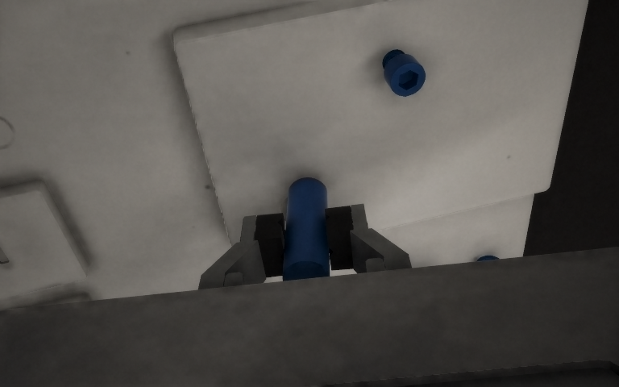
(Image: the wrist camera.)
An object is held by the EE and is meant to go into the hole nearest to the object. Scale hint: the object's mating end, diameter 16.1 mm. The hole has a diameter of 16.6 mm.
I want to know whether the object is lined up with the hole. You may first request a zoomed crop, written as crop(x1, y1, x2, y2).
crop(230, 100, 420, 290)
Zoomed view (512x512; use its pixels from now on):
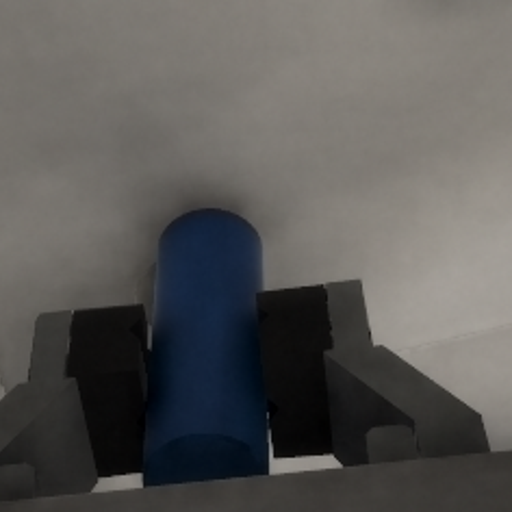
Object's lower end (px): (210, 250)
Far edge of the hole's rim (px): (200, 330)
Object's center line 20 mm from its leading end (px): (209, 331)
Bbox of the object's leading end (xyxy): [157, 206, 262, 292]
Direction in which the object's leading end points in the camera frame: [0.01, -0.58, 0.82]
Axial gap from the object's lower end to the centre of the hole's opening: 3.5 mm
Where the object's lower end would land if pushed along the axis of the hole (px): (205, 236)
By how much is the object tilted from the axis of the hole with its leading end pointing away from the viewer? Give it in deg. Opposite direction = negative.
6
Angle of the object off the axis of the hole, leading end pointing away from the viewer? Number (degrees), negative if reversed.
6
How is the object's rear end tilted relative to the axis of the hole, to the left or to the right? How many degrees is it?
11° left
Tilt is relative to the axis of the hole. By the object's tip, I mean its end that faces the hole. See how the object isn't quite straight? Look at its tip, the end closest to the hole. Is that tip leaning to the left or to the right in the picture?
Right
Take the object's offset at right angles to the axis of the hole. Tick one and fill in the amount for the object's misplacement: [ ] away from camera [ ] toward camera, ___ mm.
Toward camera, 9.7 mm
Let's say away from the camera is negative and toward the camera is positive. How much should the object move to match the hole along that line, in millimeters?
-9.7 mm
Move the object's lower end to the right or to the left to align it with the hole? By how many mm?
5.4 mm left
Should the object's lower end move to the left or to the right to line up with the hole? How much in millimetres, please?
5.4 mm left
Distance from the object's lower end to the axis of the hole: 11.1 mm
